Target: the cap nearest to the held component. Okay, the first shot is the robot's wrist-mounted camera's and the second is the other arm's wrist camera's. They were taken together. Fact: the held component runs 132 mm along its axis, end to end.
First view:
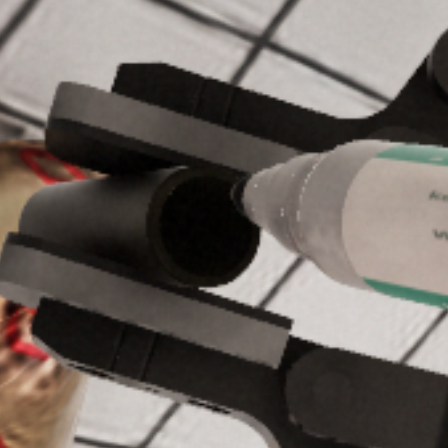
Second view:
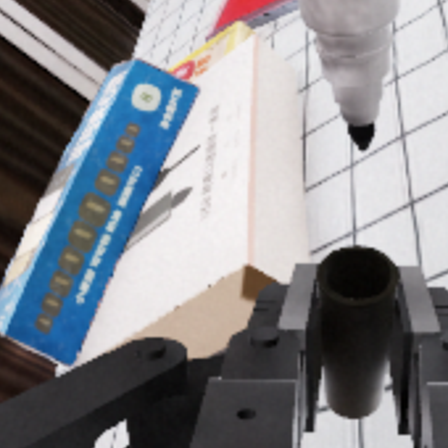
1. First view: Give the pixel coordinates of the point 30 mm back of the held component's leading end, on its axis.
(373,215)
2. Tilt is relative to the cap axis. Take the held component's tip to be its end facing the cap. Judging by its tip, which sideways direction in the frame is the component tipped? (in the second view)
Right
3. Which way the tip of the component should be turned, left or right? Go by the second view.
It should be turned to the left.
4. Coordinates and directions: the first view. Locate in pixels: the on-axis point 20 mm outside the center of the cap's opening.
(287,224)
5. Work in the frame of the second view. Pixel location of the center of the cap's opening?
(357,273)
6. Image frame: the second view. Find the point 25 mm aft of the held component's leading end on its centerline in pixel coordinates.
(352,27)
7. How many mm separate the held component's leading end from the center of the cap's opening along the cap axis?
23 mm
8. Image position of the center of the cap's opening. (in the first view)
(207,226)
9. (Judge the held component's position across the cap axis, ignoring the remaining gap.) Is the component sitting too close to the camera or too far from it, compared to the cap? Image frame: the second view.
Too far
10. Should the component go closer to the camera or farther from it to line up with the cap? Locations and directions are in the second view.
Closer
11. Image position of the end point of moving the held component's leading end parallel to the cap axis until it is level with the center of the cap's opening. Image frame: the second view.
(360,240)
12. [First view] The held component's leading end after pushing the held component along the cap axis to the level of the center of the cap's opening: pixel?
(145,197)
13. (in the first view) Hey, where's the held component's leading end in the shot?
(235,193)
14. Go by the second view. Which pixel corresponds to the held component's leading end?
(363,150)
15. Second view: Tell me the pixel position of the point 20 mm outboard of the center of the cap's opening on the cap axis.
(360,194)
